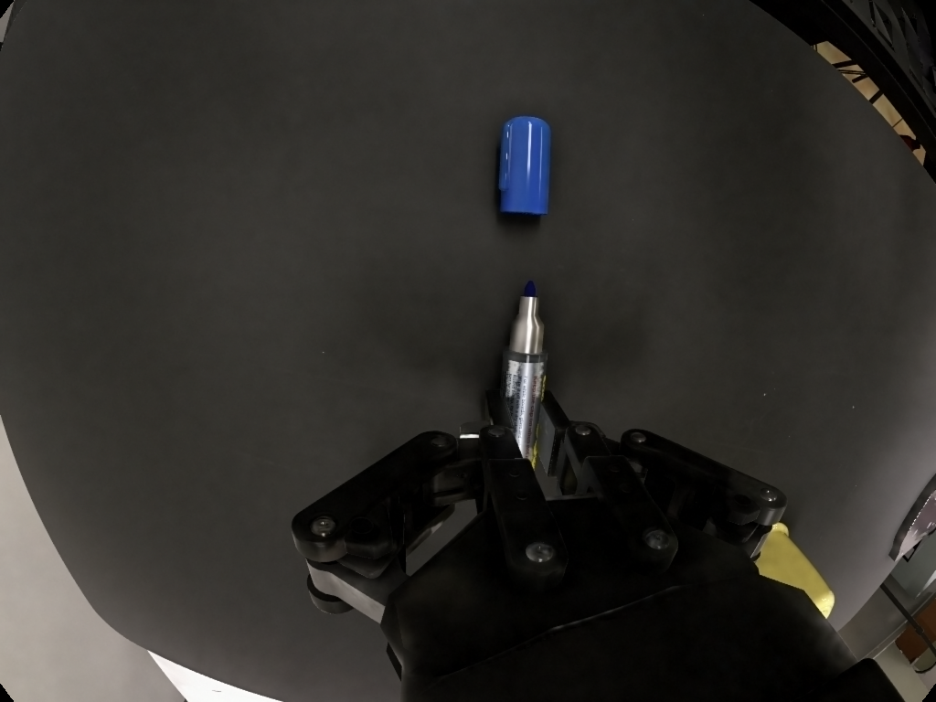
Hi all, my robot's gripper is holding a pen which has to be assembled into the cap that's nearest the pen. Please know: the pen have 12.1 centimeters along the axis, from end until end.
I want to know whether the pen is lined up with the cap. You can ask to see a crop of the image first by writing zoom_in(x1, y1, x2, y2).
zoom_in(450, 200, 610, 360)
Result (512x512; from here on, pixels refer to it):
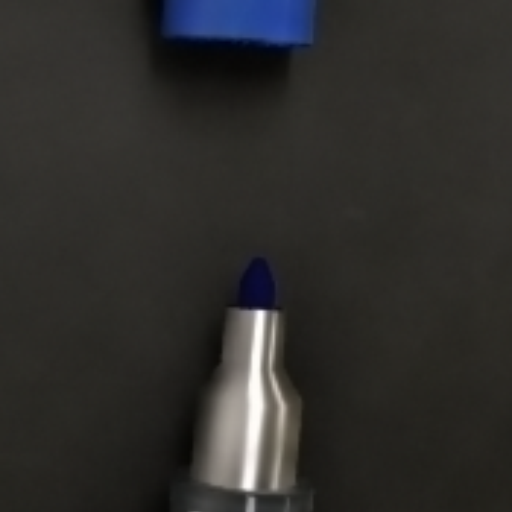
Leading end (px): (259, 256)
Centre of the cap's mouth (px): (236, 42)
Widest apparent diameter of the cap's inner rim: 113 px
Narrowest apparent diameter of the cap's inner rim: 3 px
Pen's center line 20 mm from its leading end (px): (247, 419)
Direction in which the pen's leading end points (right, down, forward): [0.05, -0.97, -0.23]
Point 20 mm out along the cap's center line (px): (227, 209)
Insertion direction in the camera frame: [0.04, -0.95, -0.32]
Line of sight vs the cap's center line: 89°
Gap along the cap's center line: 25.5 mm
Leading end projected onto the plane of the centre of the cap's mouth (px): (272, 45)
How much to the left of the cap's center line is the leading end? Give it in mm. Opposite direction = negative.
-4.2
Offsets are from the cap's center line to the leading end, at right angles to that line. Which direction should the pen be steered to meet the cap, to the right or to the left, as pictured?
It should be steered to the left.
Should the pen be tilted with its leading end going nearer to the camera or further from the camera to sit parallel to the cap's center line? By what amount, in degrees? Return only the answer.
Nearer, 6°
